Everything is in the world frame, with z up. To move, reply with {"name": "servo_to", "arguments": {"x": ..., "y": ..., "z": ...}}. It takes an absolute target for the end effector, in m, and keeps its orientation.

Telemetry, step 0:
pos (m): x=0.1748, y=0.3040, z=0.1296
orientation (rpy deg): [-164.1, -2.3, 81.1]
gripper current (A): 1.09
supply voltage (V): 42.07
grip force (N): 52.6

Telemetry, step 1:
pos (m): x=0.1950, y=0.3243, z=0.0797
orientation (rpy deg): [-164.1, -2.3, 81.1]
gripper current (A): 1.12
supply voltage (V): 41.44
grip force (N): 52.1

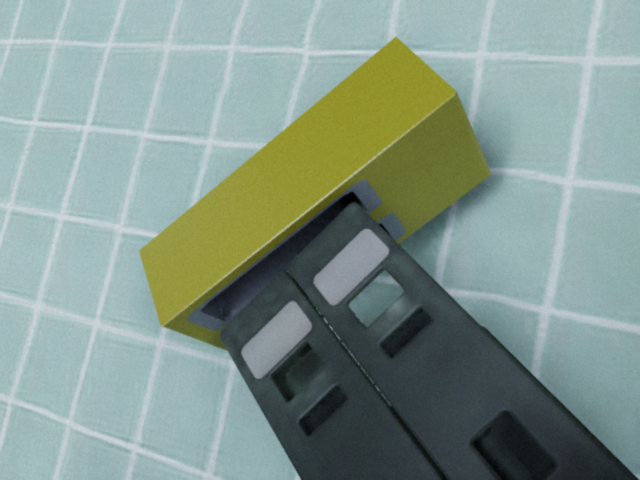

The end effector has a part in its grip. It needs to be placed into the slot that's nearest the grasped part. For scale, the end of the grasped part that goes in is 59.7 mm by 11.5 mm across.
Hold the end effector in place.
{"name": "servo_to", "arguments": {"x": 0.1950, "y": 0.3243, "z": 0.0797}}
